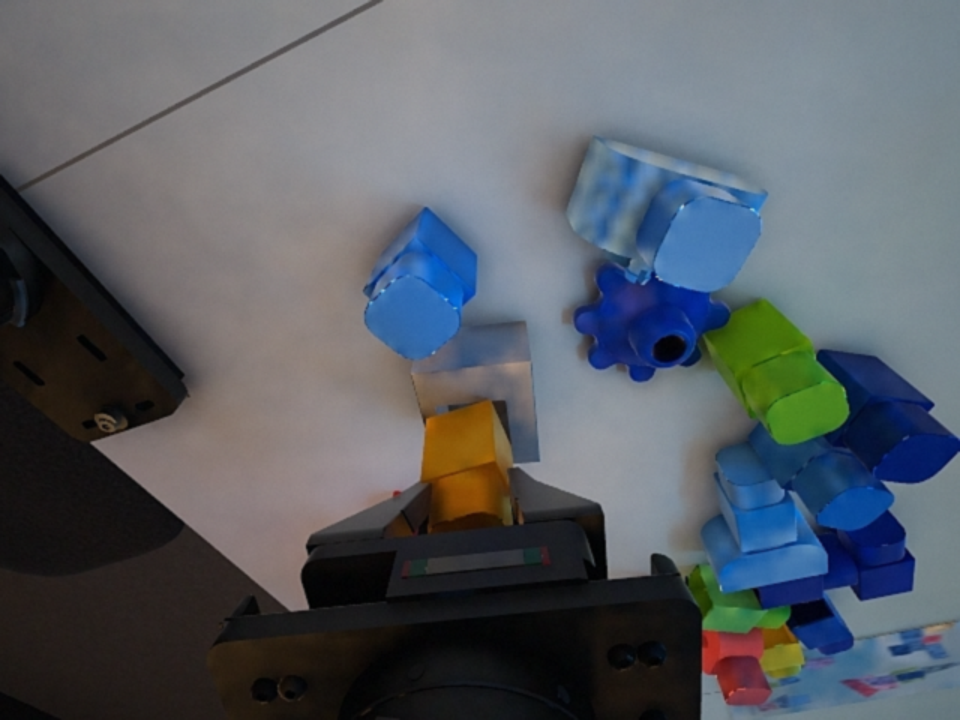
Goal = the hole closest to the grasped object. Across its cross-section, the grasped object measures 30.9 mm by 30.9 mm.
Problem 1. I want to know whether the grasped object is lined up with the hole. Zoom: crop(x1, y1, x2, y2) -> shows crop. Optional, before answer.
crop(330, 340, 550, 560)
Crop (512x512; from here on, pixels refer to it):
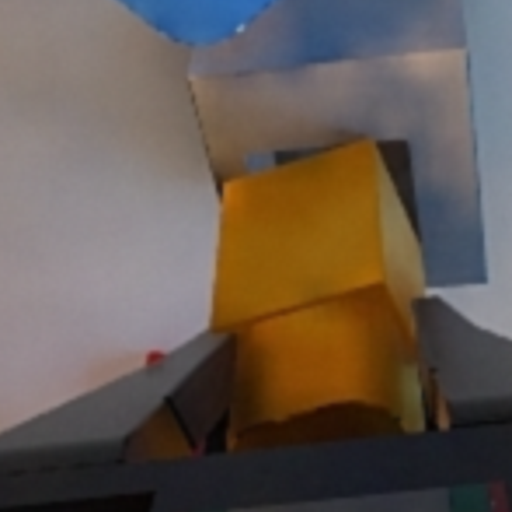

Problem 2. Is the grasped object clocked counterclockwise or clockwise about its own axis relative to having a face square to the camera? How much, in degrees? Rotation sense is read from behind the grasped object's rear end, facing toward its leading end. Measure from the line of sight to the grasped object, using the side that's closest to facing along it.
Counterclockwise, 19.4°

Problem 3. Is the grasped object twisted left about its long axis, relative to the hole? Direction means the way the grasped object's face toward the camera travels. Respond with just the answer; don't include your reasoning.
Yes

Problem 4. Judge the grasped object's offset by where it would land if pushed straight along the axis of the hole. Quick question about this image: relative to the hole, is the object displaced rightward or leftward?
It's displaced leftward.

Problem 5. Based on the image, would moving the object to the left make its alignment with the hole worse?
Yes

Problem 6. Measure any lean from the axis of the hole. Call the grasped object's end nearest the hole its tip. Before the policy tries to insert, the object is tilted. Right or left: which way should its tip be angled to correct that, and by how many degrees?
Right, 2.3 degrees

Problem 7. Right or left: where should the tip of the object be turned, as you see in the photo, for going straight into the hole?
right

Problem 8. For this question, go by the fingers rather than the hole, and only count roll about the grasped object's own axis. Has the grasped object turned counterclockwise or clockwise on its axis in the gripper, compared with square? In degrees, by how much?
Counterclockwise, 12.5°

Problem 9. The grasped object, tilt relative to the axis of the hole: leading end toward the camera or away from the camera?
Away
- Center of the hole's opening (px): (336, 208)
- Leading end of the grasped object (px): (324, 217)
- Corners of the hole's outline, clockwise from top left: (243, 154), (408, 138), (423, 258), (271, 271)
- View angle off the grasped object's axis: 41.4°
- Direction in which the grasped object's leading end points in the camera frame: [-0.03, -0.54, 0.84]
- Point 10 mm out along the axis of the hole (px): (335, 244)
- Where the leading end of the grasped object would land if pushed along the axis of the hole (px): (324, 208)
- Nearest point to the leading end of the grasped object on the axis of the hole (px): (336, 216)
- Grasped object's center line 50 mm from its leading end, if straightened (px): (316, 434)
